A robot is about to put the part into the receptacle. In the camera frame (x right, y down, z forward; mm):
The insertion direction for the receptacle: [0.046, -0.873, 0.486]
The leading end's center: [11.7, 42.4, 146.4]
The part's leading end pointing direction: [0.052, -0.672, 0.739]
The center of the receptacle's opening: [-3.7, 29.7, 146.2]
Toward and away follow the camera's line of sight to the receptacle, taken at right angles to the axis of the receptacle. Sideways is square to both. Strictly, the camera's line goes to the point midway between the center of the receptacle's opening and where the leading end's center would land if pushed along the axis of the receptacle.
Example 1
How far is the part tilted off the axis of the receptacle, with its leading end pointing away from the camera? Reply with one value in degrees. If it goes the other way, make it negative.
19
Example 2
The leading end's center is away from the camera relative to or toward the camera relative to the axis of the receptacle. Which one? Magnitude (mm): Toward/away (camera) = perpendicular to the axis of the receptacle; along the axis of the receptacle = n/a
away, 6.6 mm
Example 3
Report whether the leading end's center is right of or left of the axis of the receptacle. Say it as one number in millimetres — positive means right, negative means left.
15.7
